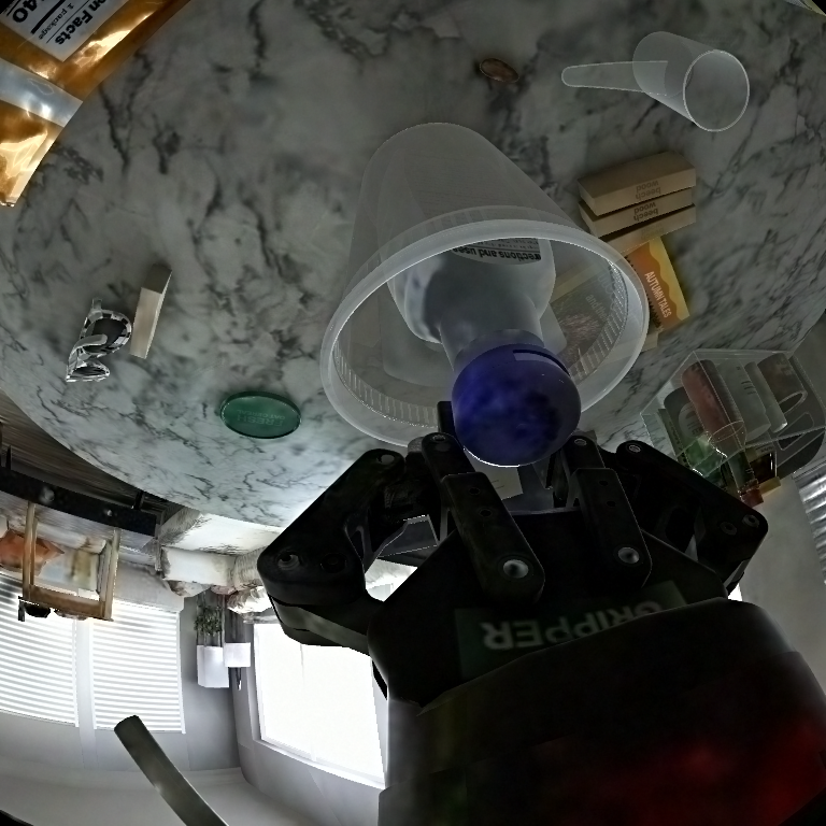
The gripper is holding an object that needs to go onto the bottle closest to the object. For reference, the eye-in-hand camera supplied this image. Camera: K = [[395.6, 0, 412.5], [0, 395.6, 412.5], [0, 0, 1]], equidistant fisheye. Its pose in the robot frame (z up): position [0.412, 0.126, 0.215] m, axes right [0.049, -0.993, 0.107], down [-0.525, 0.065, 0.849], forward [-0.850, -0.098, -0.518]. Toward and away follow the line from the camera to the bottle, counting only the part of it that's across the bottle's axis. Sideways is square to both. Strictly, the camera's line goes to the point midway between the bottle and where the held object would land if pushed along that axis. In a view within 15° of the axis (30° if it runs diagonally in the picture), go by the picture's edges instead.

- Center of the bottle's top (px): [499, 361]
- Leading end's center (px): [511, 395]
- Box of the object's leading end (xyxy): [451, 342, 569, 439]
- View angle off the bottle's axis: 54°
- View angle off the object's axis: 40°
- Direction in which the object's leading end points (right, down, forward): [-0.01, -0.65, 0.76]
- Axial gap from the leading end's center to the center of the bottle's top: 8.0 mm
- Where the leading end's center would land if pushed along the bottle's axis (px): [506, 376]
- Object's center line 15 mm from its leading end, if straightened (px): [522, 436]
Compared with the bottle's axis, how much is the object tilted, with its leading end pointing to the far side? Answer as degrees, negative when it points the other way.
+19
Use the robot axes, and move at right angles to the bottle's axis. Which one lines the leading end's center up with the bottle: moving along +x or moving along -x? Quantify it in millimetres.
+x, 8.0 mm
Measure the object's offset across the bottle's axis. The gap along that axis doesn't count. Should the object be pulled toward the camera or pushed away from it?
pulled
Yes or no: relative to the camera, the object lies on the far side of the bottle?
Yes
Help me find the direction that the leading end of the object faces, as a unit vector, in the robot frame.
[-0.31, -0.10, -0.95]
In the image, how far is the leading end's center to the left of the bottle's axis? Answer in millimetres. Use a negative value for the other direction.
-0.6
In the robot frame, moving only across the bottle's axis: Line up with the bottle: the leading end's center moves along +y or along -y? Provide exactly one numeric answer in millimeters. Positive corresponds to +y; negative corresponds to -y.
+4.1
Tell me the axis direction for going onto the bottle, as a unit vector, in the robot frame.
[0.00, 0.00, -1.00]
